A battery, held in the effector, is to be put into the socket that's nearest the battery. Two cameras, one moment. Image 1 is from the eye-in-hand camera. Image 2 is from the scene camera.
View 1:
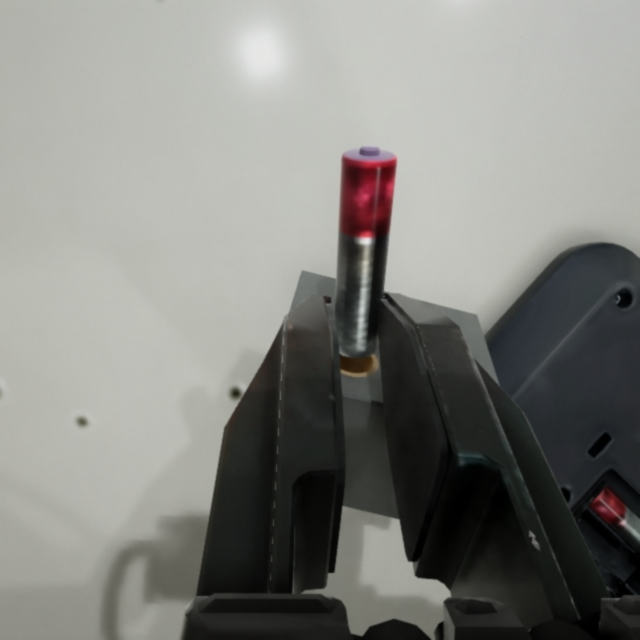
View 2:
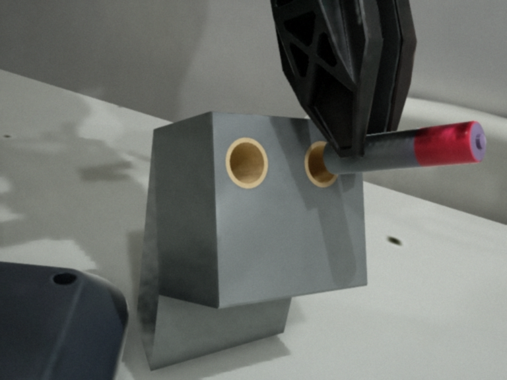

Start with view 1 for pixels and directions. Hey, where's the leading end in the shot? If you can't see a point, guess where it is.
x=355, y=347

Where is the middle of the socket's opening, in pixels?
x=350, y=357

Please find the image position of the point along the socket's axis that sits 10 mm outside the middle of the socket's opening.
x=361, y=323

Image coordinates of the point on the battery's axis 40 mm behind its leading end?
x=368, y=172

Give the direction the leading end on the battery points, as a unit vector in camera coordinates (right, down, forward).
[-0.02, 0.85, 0.53]

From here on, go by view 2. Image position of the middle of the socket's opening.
x=322, y=164

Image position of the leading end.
x=331, y=157

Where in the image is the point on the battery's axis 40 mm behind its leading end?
x=465, y=143

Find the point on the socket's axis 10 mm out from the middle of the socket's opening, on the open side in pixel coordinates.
x=345, y=161

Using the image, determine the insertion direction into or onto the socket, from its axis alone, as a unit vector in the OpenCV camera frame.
[-0.57, 0.05, 0.82]

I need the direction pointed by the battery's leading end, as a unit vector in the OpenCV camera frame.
[-0.73, 0.05, 0.69]

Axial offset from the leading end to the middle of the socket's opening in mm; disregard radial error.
4.3 mm

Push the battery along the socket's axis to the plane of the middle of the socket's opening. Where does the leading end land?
x=321, y=158

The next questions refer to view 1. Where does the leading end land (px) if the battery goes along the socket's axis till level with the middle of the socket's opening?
x=350, y=361

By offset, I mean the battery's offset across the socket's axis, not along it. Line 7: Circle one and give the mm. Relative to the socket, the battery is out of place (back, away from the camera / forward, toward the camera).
Forward, toward the camera, 1.6 mm

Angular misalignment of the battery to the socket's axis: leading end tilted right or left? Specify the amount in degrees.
Right, 12 deg

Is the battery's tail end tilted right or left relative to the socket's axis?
Left

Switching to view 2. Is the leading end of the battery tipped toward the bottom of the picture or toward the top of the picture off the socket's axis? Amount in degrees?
Up, 1 deg

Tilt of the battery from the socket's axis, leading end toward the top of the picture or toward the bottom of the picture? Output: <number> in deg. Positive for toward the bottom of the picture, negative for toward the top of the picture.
-1
